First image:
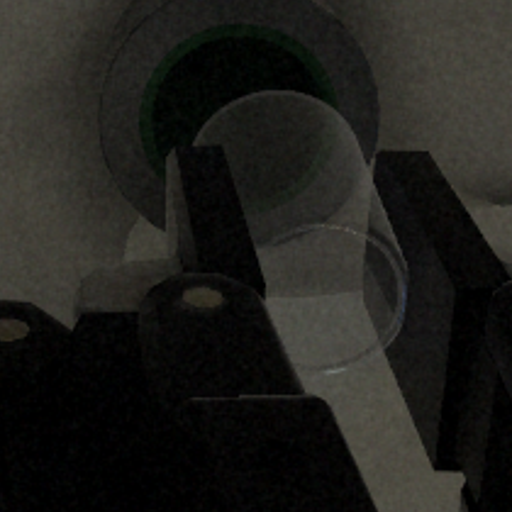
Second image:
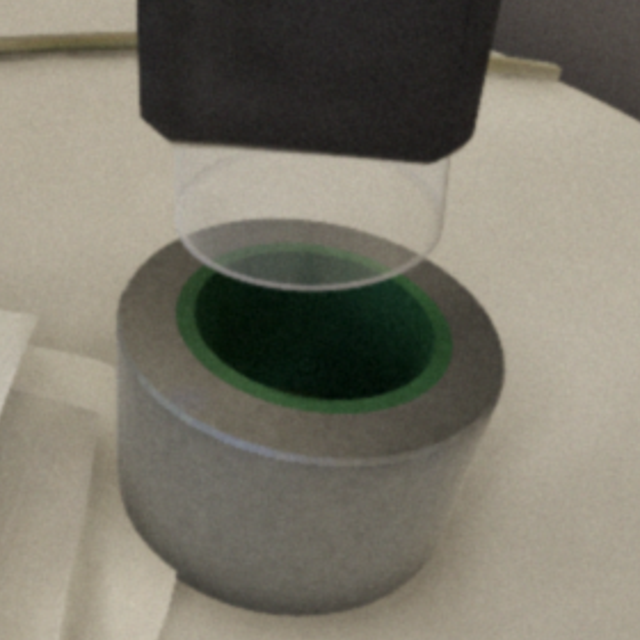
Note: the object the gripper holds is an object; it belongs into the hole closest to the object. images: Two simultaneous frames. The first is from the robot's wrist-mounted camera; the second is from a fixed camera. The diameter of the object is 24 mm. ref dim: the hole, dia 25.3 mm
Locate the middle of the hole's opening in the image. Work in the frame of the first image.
(238, 120)

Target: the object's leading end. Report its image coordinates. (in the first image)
(273, 171)

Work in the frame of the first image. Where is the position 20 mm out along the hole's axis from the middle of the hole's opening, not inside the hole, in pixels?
(250, 161)

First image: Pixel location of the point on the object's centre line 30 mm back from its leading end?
(313, 281)

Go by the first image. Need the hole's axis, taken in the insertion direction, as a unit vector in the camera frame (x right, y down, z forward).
[0.04, -0.22, 0.98]

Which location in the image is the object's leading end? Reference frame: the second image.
(309, 210)

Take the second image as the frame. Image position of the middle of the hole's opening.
(316, 317)

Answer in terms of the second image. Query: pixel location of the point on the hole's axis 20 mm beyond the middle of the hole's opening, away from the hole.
(355, 143)

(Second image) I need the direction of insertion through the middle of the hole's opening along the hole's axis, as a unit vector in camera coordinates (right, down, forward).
[-0.26, 0.66, 0.71]

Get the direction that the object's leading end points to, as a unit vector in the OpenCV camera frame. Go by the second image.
[-0.14, 0.62, 0.77]

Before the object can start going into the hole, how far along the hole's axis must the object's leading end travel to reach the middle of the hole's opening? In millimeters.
14.4 mm

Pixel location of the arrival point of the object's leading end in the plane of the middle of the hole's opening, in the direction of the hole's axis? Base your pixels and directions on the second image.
(285, 335)

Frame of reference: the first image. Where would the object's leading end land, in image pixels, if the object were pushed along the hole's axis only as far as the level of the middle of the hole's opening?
(263, 141)

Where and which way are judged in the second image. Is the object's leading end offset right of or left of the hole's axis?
Left

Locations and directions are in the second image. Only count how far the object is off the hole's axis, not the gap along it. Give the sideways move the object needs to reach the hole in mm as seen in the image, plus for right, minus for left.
+2.8 mm

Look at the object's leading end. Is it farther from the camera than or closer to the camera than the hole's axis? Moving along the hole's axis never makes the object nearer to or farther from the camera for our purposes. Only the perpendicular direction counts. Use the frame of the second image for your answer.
Closer

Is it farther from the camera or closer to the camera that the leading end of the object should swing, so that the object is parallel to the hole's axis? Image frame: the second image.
Closer

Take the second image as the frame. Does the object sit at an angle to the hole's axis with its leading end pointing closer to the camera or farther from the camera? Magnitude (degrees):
Farther, 4°

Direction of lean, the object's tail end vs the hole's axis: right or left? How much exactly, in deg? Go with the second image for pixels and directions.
Left, 7°

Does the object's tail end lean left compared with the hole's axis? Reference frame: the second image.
Yes
